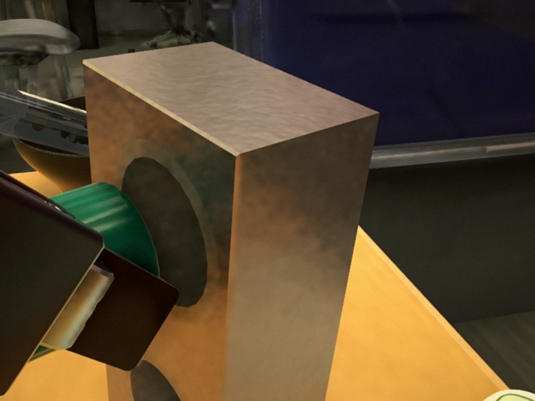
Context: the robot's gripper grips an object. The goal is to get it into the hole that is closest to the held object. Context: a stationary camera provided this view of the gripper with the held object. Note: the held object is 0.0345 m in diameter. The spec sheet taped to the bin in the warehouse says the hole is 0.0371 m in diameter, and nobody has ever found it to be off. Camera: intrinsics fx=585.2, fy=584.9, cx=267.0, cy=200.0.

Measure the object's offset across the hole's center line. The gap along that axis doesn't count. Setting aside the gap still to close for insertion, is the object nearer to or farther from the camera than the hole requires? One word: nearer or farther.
farther
